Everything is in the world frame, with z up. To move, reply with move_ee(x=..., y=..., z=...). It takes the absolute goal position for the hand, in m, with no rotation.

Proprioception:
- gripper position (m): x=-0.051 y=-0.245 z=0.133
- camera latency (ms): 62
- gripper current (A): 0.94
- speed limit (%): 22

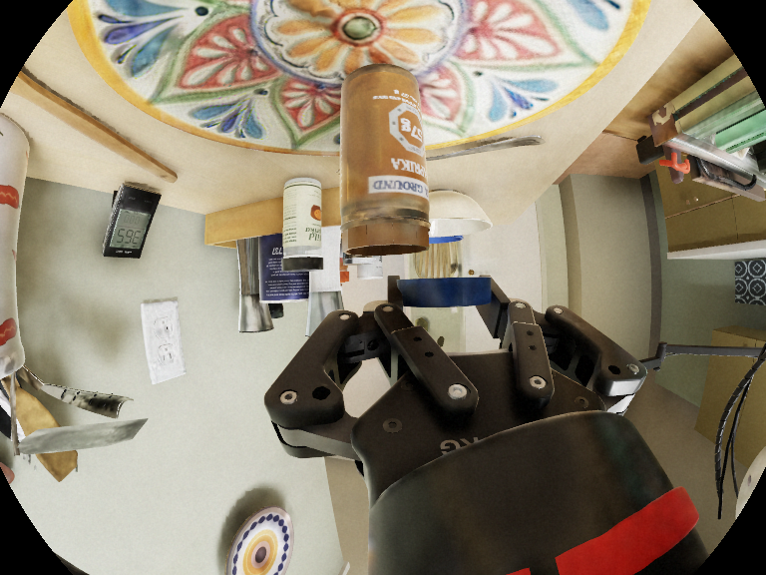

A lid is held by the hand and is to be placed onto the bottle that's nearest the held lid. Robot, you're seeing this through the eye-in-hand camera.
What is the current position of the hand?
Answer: x=-0.051 y=-0.245 z=0.133
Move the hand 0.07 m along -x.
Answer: move_ee(x=-0.121, y=-0.245, z=0.133)
